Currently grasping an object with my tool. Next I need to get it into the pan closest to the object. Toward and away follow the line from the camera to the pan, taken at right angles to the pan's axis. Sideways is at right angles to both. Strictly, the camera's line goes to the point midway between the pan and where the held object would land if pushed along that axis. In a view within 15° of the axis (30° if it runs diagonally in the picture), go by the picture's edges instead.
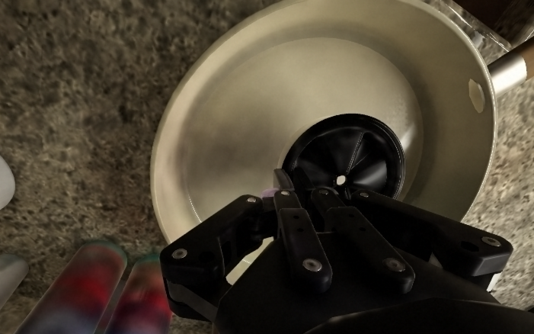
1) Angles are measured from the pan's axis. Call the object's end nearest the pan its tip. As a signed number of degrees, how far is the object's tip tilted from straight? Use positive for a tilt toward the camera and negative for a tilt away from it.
-4°

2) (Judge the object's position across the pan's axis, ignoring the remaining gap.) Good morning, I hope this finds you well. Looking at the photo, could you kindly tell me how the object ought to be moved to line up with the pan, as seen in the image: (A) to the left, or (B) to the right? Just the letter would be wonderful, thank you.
A

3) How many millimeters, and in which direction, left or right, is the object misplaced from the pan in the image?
16.4 mm, right

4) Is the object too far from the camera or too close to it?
Too close to the camera, by 17.4 mm.

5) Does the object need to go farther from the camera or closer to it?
Farther from the camera, by 17.4 mm.

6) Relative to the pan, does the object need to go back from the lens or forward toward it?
Back from the lens, 17.4 mm.
